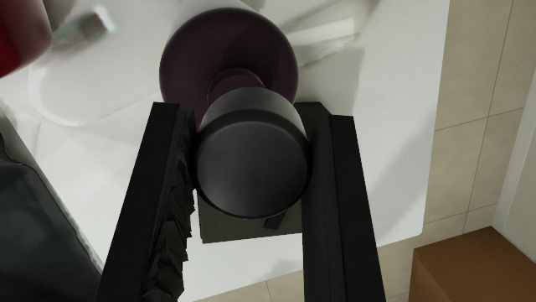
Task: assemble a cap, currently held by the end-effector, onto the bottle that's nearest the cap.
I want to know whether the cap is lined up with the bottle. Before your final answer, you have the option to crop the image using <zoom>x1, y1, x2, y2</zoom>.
<zoom>150, 0, 370, 220</zoom>
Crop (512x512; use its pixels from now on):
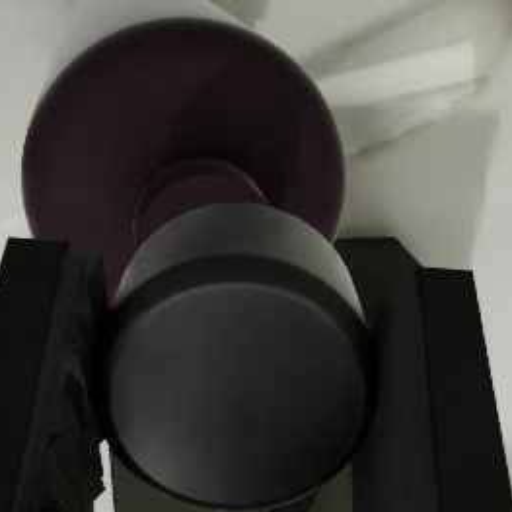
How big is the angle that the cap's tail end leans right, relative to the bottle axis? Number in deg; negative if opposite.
-9
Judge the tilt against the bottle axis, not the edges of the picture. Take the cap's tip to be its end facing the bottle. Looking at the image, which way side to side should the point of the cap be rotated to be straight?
Left
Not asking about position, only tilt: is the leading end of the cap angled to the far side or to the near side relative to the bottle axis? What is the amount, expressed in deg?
Far side, 6°
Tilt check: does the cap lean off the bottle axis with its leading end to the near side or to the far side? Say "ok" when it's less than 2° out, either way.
Far side
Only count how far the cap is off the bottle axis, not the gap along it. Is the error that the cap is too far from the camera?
No
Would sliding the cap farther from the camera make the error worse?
No
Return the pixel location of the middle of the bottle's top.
(208, 245)
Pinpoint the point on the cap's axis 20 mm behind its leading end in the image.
(236, 388)
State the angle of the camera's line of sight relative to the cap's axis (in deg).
24°
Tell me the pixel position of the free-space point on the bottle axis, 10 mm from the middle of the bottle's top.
(216, 267)
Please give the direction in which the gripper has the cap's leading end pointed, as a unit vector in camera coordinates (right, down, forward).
[-0.03, -0.45, 0.89]
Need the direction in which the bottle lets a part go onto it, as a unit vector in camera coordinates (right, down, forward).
[-0.20, -0.49, 0.85]
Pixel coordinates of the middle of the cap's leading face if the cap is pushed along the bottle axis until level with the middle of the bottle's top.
(208, 237)
